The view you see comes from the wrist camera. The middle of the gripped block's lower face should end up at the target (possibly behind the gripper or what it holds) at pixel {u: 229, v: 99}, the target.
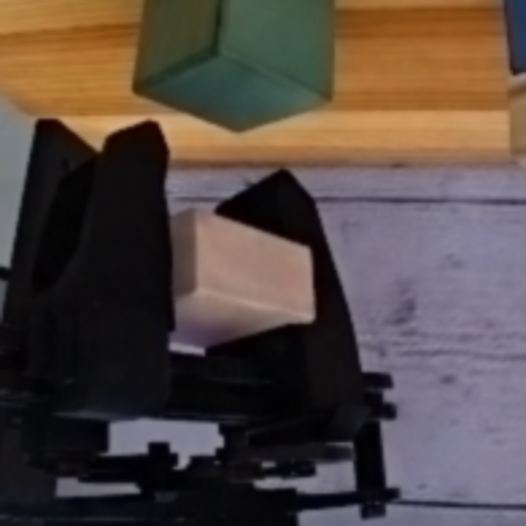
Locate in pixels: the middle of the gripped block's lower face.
[198, 248]

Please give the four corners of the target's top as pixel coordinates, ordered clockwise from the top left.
[126, 94], [218, 50], [336, 105], [238, 136]

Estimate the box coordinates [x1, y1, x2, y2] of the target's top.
[126, 50, 336, 136]

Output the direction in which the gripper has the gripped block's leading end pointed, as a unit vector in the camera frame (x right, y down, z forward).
[0.00, -0.89, 0.46]

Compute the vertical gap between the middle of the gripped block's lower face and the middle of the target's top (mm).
30.5

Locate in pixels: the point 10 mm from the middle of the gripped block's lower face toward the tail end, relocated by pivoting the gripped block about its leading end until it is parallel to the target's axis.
[192, 302]

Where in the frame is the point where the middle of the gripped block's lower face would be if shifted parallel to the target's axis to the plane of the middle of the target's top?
[215, 96]

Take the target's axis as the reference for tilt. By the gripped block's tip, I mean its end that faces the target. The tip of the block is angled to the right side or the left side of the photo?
It is angled to the left side.

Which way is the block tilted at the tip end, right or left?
Left

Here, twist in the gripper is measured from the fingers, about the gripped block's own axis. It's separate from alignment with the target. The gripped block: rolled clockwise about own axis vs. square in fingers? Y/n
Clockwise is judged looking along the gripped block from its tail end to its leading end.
yes

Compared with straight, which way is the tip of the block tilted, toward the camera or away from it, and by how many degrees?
Away from the camera, 9.4°

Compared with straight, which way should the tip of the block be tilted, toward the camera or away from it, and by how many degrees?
Toward the camera, 9.4°

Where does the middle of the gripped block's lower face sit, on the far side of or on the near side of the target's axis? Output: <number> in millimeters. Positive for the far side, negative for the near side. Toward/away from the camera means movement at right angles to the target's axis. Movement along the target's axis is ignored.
-0.7

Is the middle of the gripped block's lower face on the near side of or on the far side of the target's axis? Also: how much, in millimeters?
0.7 mm to the near side

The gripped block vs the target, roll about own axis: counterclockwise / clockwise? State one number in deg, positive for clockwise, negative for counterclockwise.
5.8
